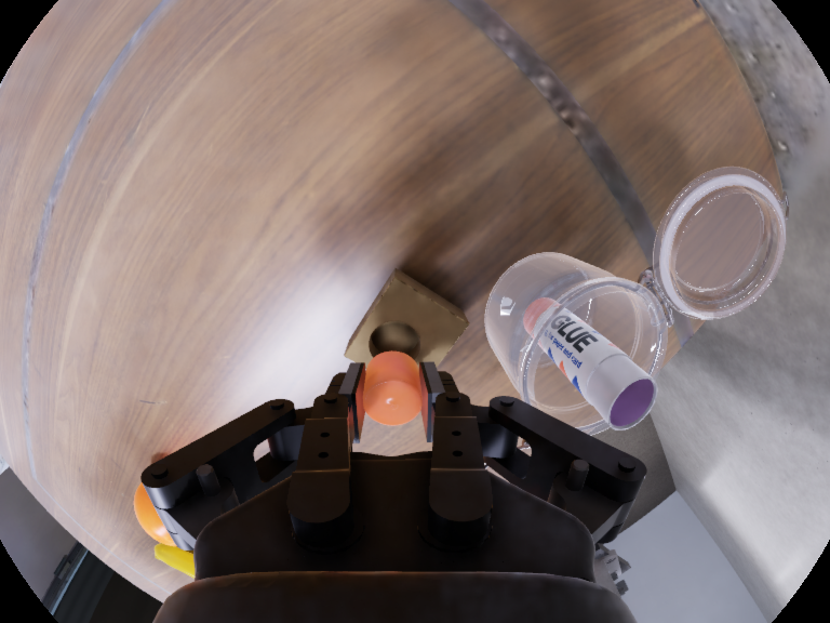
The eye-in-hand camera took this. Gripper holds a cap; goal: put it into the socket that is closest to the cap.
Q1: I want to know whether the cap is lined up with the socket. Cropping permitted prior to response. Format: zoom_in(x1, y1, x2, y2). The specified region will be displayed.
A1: zoom_in(300, 290, 450, 440)
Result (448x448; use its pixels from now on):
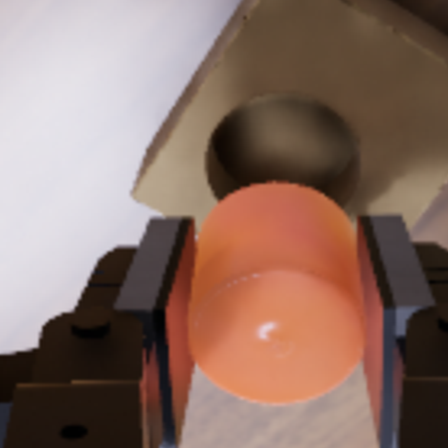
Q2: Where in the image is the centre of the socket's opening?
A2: (282, 165)
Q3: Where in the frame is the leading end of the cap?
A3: (277, 252)
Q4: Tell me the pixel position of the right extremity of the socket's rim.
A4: (360, 168)
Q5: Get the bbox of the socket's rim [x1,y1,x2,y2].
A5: [205, 93, 360, 233]
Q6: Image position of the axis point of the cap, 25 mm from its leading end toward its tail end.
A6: (277, 341)
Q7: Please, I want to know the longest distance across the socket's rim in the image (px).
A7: 156 px
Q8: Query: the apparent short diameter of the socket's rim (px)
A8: 139 px
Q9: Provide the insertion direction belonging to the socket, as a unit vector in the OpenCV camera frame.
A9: [-0.05, -0.33, 0.94]
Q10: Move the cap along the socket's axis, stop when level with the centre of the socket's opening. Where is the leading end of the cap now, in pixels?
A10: (278, 204)
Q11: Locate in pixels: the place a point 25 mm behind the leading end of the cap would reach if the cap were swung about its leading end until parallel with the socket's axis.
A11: (274, 338)
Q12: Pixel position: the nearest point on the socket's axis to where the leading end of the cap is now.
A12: (281, 211)
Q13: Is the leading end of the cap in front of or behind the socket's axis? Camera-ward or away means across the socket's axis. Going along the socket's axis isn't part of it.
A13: behind
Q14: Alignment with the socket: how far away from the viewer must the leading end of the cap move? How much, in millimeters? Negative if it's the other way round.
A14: -8
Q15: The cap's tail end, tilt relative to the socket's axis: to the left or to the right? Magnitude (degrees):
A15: right, 1°
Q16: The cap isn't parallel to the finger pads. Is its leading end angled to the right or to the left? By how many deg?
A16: 0°
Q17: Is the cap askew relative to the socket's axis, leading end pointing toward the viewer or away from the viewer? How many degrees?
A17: toward, 1°
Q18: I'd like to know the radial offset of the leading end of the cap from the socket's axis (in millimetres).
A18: 8 mm
